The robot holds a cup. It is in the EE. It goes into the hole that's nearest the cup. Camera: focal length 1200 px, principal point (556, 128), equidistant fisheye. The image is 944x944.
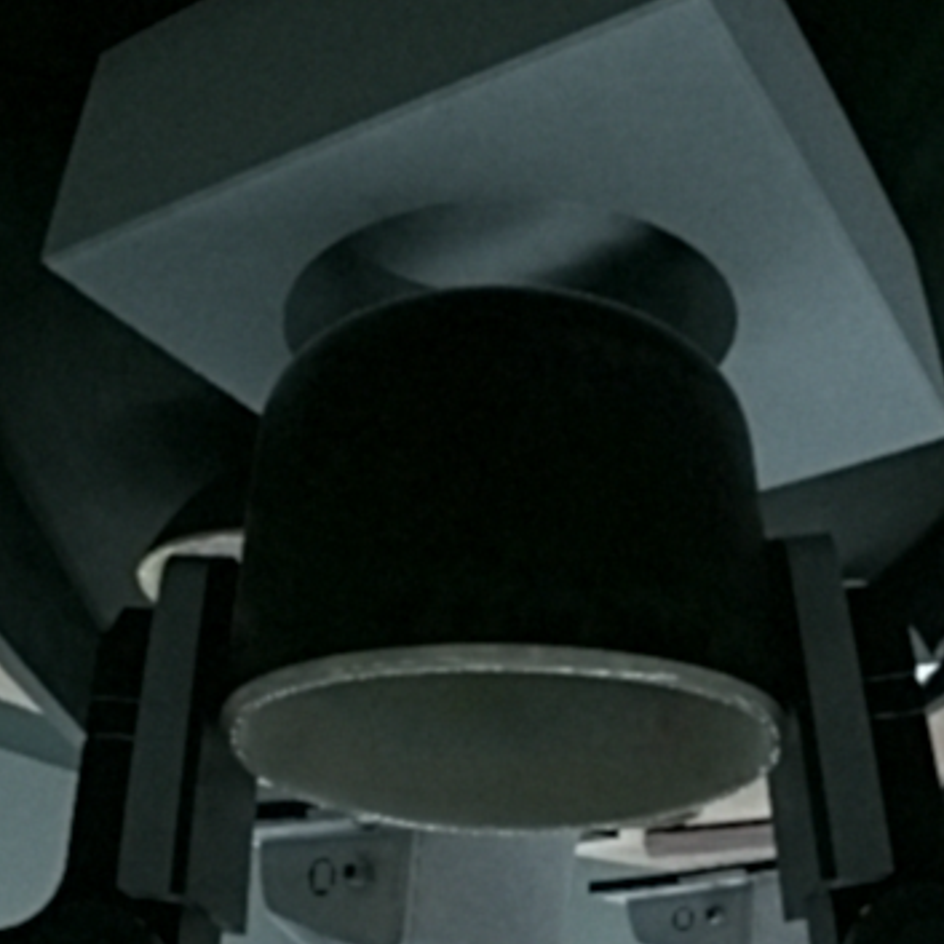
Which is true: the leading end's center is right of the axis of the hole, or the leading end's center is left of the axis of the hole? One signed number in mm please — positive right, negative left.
-0.8
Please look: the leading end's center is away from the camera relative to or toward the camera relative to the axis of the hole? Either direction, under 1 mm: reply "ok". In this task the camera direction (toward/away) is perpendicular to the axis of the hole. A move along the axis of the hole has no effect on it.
toward
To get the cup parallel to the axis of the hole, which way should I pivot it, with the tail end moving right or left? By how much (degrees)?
1.4° right
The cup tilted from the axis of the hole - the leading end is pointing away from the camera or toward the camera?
away
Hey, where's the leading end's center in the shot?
(505, 414)
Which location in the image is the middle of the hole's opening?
(510, 340)
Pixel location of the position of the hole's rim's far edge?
(511, 444)
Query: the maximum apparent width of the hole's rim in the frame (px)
454
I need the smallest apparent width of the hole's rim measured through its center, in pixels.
245
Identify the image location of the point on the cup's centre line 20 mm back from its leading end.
(503, 562)
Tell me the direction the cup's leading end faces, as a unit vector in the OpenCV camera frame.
[-0.01, -0.67, 0.74]
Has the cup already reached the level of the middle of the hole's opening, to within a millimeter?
no
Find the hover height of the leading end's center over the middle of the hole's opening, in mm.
12.2
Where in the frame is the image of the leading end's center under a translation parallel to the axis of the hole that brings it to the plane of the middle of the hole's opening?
(504, 328)
